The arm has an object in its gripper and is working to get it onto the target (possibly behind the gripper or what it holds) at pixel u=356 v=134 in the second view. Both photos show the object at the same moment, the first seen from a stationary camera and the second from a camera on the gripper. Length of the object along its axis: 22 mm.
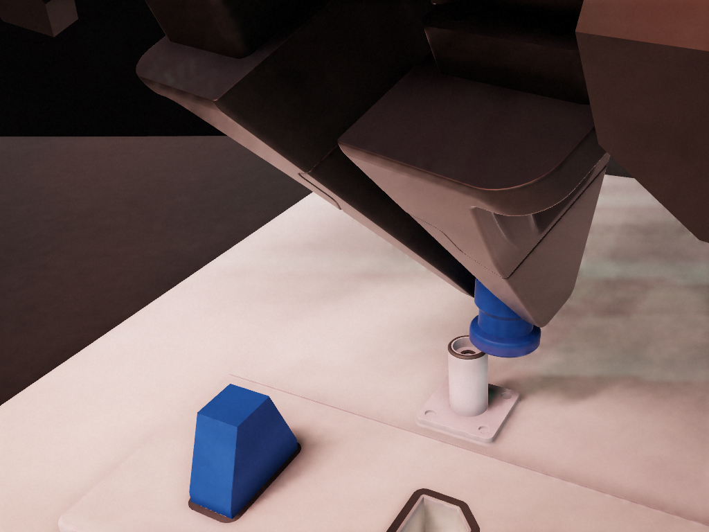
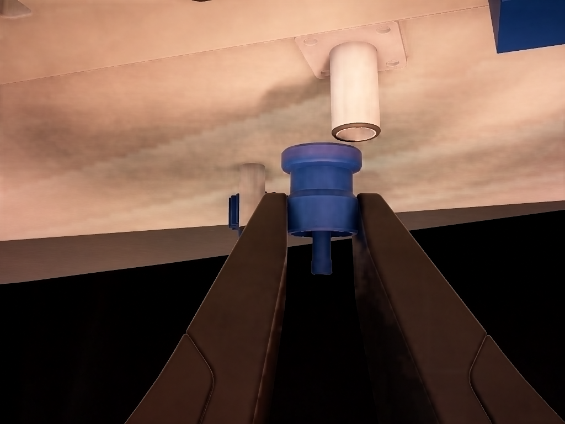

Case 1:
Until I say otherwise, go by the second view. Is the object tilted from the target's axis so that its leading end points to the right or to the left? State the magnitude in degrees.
right, 1.2°
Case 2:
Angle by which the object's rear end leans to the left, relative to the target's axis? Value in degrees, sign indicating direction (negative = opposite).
1.2
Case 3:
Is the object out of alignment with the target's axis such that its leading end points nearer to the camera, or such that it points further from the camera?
nearer
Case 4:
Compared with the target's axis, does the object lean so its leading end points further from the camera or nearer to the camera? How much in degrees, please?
nearer, 4.6°
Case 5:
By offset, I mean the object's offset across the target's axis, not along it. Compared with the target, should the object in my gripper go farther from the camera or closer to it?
It should go closer to the camera.
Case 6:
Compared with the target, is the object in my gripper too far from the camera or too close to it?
It's too far from the camera.
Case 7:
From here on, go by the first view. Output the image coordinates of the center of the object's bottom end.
(504, 340)
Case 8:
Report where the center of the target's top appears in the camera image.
(467, 345)
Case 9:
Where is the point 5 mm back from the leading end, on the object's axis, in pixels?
(505, 318)
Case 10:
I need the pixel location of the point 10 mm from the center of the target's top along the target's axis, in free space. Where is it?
(467, 304)
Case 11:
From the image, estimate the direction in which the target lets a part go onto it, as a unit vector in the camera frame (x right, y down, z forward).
[0.08, 0.88, 0.47]
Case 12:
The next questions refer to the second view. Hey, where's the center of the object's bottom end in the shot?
(321, 152)
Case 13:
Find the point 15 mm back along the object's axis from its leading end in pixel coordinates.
(321, 235)
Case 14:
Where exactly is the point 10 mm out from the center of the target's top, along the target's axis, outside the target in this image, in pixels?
(358, 190)
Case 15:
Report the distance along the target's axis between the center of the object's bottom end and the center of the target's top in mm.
1.5 mm
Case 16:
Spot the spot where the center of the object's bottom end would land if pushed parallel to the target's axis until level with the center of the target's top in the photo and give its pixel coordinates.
(321, 143)
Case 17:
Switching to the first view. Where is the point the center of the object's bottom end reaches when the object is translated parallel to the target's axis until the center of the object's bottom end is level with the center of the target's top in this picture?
(504, 346)
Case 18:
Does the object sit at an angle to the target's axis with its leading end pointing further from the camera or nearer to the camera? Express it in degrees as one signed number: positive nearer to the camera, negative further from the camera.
3.1
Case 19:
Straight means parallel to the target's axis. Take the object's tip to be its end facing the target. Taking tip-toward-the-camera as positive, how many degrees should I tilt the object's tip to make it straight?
-3.1 degrees
